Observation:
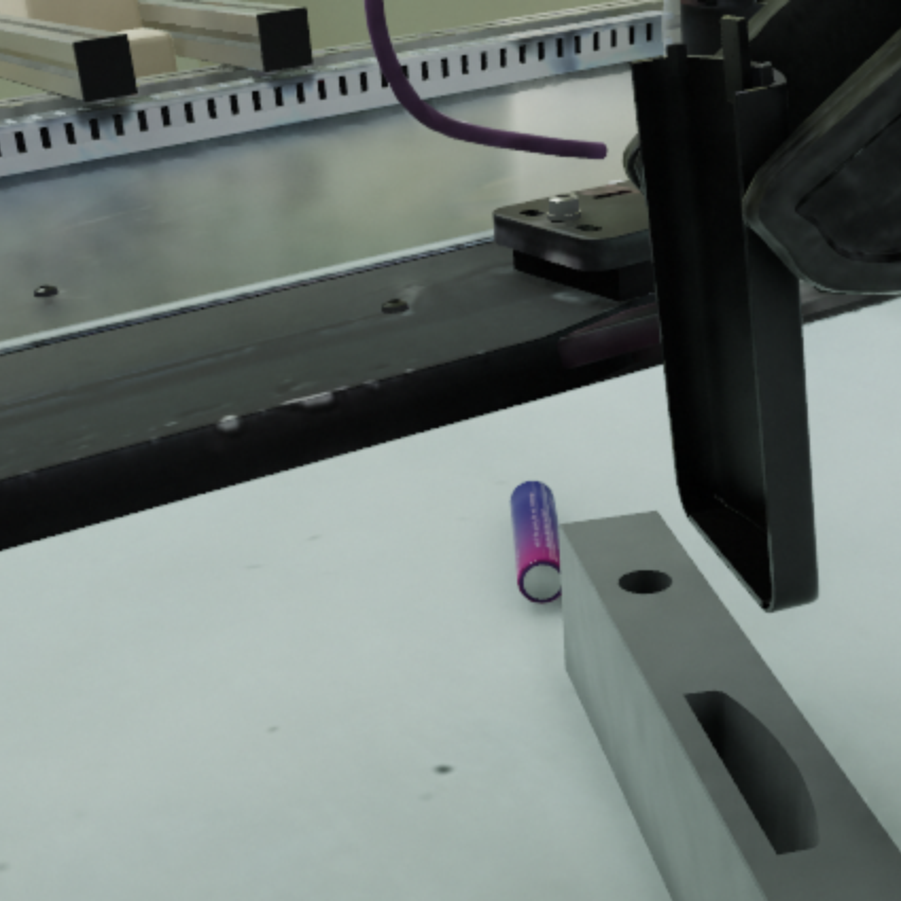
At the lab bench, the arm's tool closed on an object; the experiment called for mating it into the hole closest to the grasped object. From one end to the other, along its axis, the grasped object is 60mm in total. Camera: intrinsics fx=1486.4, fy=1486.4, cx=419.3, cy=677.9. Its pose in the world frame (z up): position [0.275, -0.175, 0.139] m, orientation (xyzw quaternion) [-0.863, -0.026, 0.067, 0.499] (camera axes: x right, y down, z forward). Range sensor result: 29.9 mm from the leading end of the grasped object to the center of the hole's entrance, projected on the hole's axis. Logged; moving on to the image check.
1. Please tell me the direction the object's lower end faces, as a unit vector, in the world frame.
[0.10, -0.02, -1.00]
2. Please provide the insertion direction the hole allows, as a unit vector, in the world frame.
[0.00, 0.00, -1.00]
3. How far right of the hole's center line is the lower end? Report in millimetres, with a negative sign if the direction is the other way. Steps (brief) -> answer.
Lower end at [756, 555], hole at [758, 762]
Gap along the axis ≈ 29.9 mm
Pushed straight in, it lands at [751, 761]
Its miss has a component of 7.3 px left
Scale that way ≈ 7.83 px/mm
Offset = 7.3 / 7.83 = 0.9 mm
Final answer: -0.9
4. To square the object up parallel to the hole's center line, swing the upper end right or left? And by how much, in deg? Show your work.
Lower end at [756, 555]
50 mm back along its center line: [719, 126]
If it were straight, that would be at [766, 122]
The difference has a component of 47.0 px left
At about 9.74 px/mm, that's 47.0 / 9.74 = 4.8 mm
Its upper end leans asin(4.8 / 50) = 6° that way, so its lower end points right
Final answer: 6 degrees right
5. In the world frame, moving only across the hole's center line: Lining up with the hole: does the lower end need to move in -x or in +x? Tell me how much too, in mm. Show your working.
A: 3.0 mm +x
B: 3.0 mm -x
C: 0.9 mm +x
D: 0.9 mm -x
Move right ≈ 0.9 mm, along [1.00, -0.09, 0.00]
Move away from the camera ≈ -0.2 mm, along [0.09, 1.00, 0.00]
x: 0.9 × 1.0 + -0.2 × 0.09 = 0.9 mm
Final answer: C
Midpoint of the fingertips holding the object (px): [768, 268]
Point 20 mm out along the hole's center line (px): [762, 627]
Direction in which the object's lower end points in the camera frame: [0.18, 0.87, 0.46]
